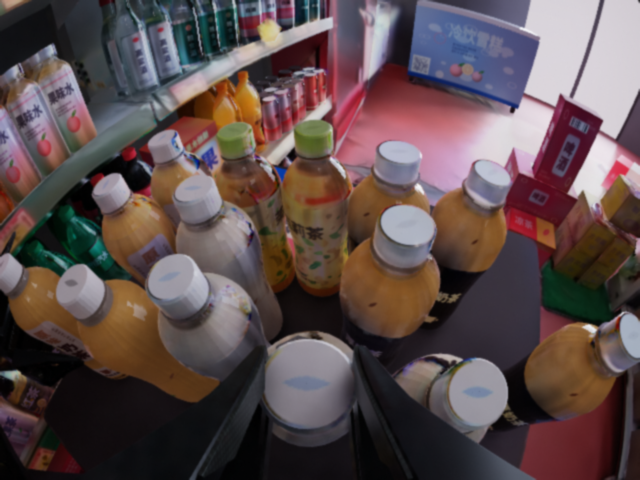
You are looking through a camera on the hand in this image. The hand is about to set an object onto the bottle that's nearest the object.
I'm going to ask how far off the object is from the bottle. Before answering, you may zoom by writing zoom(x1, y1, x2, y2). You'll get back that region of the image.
zoom(200, 250, 430, 480)
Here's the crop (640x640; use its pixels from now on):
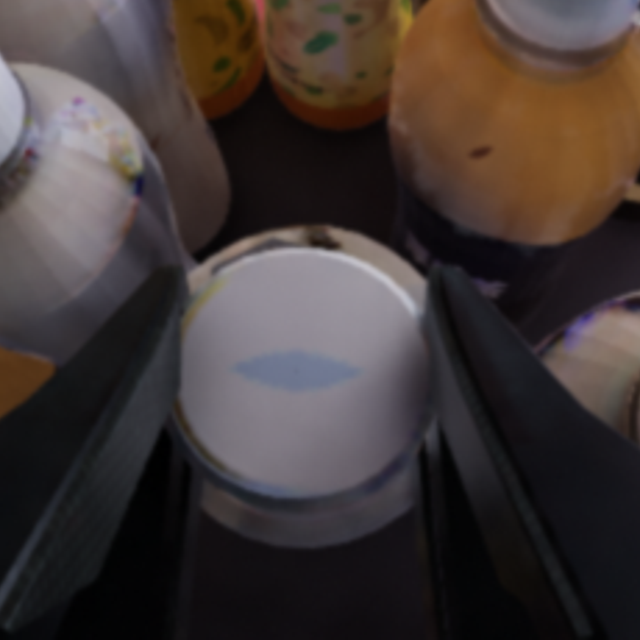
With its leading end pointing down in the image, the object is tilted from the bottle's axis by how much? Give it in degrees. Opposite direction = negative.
3
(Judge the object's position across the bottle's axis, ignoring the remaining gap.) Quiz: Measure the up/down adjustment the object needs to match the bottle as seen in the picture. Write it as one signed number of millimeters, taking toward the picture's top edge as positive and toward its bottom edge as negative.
+13.9 mm
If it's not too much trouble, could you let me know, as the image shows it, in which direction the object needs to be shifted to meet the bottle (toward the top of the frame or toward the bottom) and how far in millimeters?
Toward the top of the frame, 13.9 mm
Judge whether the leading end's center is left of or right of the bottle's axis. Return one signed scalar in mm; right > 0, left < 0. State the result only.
3.8
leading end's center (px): (305, 405)
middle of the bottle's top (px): (281, 319)
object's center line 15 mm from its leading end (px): (298, 378)
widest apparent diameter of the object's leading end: 244 px
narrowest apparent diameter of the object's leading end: 227 px
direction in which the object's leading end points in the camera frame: [0.02, 0.67, 0.74]
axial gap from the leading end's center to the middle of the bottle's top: 8.8 mm
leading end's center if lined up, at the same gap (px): (277, 303)
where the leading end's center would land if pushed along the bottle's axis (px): (307, 414)
